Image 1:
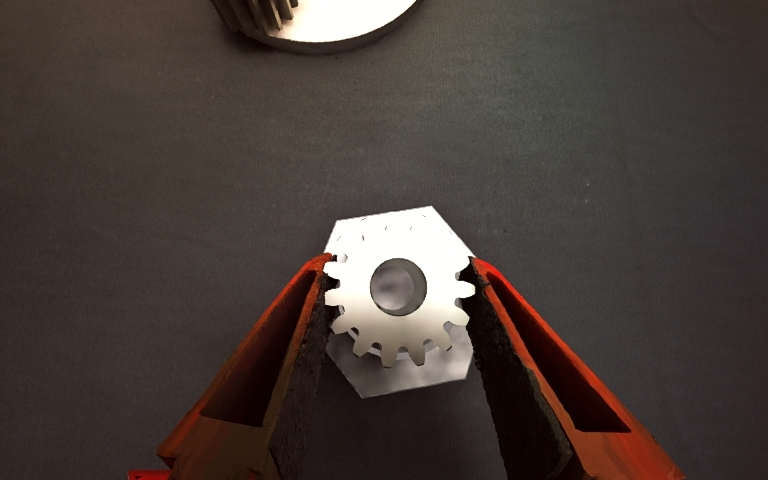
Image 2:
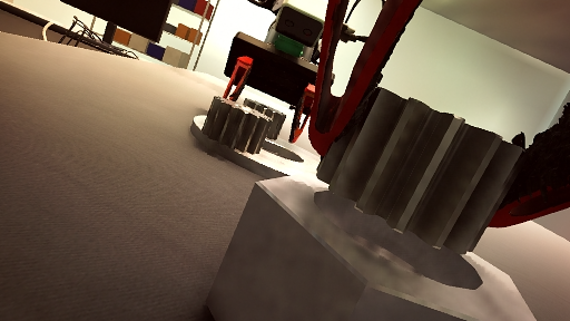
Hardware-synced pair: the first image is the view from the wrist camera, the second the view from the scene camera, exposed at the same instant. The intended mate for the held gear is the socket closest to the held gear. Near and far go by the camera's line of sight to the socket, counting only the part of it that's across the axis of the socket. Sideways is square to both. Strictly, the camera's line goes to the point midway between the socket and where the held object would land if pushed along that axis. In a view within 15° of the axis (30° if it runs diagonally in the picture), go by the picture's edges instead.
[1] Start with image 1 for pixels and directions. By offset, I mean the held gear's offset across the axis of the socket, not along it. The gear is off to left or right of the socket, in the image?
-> Left
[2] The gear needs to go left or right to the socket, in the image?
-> Right
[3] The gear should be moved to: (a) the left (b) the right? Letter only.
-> b
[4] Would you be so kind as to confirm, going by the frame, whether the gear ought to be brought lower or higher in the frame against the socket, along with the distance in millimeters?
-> Lower, 3 mm
